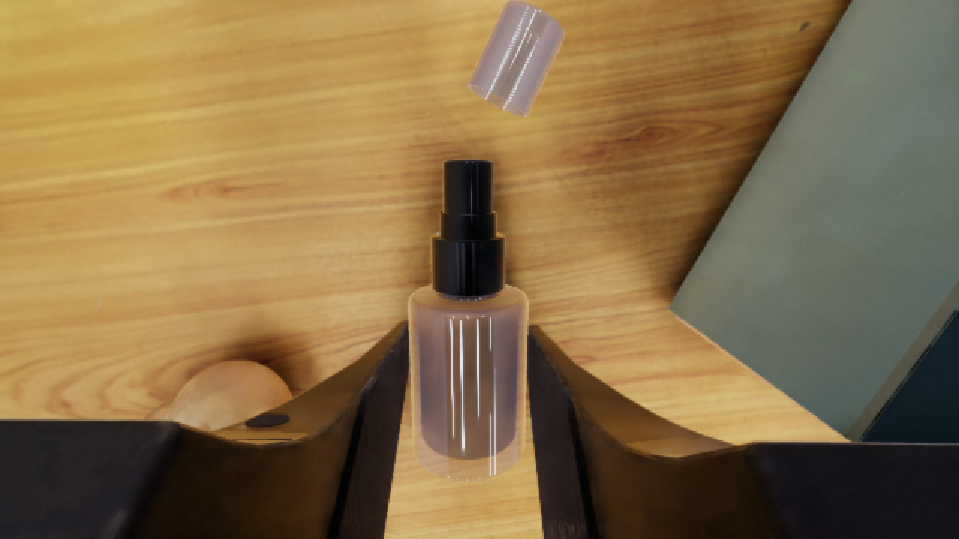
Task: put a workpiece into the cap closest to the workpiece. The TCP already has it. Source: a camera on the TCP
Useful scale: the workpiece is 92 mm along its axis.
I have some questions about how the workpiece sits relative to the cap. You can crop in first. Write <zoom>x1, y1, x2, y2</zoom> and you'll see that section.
<zoom>210, 10, 560, 360</zoom>
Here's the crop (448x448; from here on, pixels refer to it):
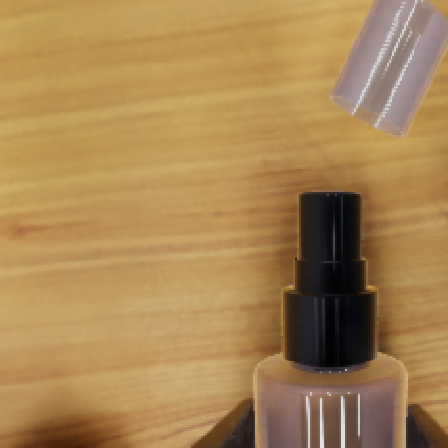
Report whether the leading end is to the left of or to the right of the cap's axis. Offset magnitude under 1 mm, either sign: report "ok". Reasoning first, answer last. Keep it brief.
Leading end at [329, 192], cap at [367, 116]
Gap along the axis ≈ 18.7 mm
Pushed straight in, it lands at [367, 113]
Its miss has a component of 1.8 px to the left
Scale that way ≈ 4.55 px/mm
Offset = 1.8 / 4.55 = 0.4 mm
=> ok
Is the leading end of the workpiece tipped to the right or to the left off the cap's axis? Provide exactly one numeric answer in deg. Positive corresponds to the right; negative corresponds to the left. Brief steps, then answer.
Leading end at [329, 192]
50 mm back along its center line: [330, 404]
If it were straight, that would be at [239, 384]
The difference has a component of 90.7 px to the right
At about 4.12 px/mm, that's 90.7 / 4.12 = 22.0 mm
Its tail end leans asin(22.0 / 50) = 26° that way, so its leading end points to the left
=> -26
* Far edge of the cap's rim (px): [364, 121]
